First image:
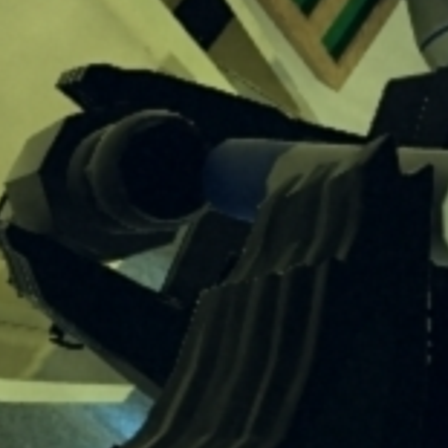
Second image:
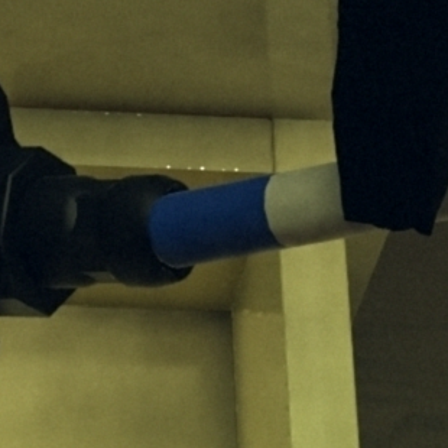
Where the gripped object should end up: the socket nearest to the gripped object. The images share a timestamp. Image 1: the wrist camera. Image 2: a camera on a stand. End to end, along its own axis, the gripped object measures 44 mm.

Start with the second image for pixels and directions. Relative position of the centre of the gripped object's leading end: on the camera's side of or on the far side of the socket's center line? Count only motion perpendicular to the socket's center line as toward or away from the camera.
camera's side
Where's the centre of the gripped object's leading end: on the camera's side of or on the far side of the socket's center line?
camera's side
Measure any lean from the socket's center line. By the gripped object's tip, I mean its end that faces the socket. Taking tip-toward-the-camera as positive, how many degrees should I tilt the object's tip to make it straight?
3.8 degrees
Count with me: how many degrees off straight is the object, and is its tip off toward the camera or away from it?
3.8 degrees, away from the camera.
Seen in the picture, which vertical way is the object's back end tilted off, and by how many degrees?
Up, 8.7°
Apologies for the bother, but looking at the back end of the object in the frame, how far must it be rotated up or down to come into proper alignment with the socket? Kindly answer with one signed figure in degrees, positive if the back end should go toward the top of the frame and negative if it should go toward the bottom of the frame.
-8.7°
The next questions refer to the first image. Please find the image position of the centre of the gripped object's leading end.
(234, 176)
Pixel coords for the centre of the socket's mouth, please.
(166, 168)
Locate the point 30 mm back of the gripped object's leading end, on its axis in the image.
(384, 199)
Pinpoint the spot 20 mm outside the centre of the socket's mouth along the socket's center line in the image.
(234, 148)
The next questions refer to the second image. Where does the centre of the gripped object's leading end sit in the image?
(165, 232)
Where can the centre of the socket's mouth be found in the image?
(177, 231)
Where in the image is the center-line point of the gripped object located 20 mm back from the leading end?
(307, 206)
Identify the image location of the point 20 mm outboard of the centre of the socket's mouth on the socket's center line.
(323, 231)
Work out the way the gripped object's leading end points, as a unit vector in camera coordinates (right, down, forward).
[-0.82, 0.14, 0.55]
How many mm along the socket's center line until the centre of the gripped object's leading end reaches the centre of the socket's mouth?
2 mm
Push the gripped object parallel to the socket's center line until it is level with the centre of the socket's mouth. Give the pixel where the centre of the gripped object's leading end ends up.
(148, 232)
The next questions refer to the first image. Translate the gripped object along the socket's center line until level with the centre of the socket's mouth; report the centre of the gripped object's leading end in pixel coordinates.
(226, 178)
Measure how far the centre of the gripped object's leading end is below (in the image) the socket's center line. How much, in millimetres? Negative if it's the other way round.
3
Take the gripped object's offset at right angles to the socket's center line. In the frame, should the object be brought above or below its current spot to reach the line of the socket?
Above
